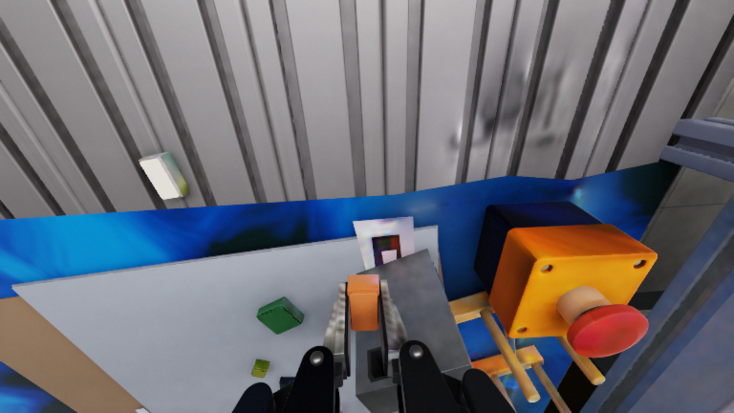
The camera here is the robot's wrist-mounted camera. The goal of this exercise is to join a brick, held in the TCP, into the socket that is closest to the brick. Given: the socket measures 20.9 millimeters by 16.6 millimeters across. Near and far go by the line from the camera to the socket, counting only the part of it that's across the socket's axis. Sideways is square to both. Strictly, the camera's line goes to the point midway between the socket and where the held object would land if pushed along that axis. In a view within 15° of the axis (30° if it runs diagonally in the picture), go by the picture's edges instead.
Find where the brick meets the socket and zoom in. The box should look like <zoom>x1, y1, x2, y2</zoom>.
<zoom>310, 270, 450, 410</zoom>
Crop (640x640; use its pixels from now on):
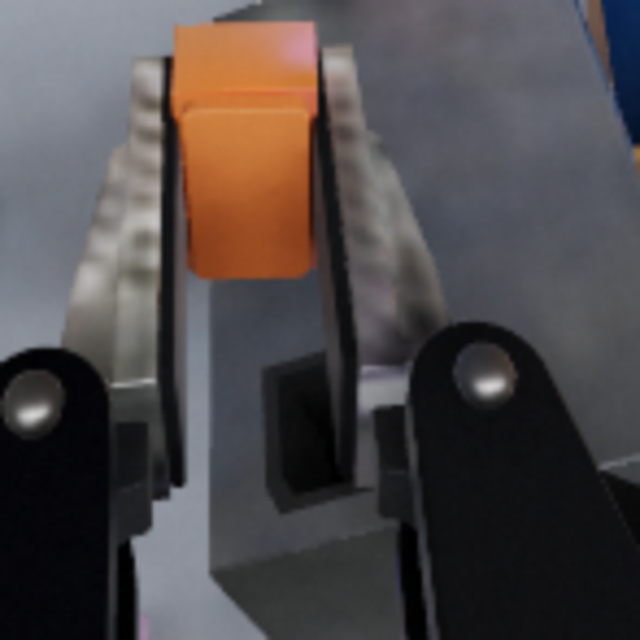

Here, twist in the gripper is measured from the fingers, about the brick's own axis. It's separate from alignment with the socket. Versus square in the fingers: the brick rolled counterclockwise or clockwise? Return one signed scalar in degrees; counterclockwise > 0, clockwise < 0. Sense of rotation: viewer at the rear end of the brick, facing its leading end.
-2

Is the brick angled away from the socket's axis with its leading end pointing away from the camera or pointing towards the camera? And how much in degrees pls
14° away

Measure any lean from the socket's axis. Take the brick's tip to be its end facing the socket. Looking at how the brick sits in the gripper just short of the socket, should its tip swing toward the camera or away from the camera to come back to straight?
Its tip should swing 14° toward the camera.

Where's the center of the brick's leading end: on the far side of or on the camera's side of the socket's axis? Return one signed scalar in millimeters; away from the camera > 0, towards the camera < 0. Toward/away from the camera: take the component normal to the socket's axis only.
+0.4

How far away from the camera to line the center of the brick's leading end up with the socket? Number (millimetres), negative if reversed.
-0.4

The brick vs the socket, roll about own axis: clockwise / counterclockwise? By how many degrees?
1° clockwise

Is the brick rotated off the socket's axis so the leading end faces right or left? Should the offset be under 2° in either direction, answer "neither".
left

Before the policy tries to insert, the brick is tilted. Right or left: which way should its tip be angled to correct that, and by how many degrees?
Right, 19 degrees
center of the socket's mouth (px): (349, 415)
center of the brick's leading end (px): (251, 241)
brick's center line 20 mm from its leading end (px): (247, 133)
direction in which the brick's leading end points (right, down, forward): [0.02, 0.85, 0.53]
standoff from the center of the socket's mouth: 36.9 mm
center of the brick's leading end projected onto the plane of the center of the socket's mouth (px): (361, 400)
